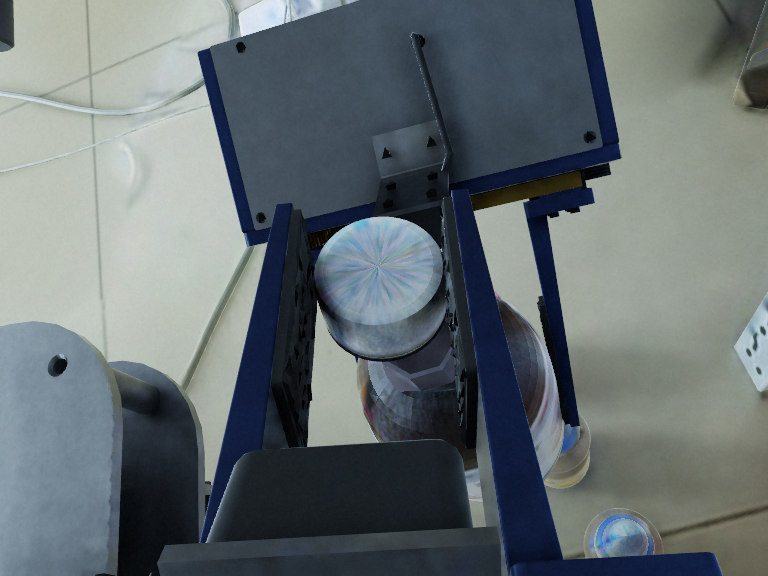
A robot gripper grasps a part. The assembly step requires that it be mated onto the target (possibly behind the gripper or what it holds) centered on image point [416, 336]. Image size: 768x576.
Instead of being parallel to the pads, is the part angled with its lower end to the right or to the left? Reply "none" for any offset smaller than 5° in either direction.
none

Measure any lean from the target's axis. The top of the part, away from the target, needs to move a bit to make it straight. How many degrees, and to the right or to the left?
11° to the left

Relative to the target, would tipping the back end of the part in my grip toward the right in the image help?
No

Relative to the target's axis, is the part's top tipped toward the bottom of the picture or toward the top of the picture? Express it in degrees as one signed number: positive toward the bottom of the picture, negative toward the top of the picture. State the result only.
-9

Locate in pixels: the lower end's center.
(385, 305)

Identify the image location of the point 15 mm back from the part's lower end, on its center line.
(378, 273)

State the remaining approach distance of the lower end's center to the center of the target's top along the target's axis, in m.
0.0338 m

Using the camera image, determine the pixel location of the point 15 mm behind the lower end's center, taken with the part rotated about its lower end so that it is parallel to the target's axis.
(367, 283)

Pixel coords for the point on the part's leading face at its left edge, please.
(323, 306)

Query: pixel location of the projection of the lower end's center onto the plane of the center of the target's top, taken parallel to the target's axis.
(416, 344)

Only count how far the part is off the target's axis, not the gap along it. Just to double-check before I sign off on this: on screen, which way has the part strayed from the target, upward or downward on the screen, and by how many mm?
Downward, 2.7 mm

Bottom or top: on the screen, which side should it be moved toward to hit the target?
top
